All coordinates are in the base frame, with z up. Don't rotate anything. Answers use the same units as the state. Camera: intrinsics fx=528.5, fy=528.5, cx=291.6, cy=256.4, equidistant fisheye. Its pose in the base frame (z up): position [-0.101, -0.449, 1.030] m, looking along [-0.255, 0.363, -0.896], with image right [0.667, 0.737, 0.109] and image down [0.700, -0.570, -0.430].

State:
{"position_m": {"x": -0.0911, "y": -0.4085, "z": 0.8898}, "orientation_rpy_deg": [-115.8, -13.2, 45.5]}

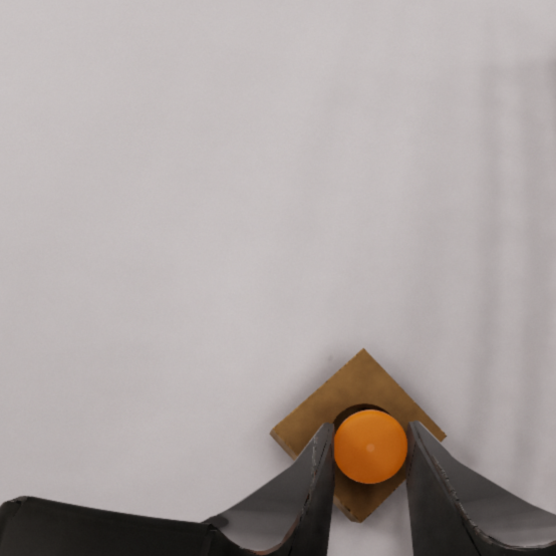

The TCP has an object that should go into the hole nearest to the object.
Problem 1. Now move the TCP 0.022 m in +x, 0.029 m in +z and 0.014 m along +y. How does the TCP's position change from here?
{"x": 0.0220, "y": 0.0140, "z": 0.0290}
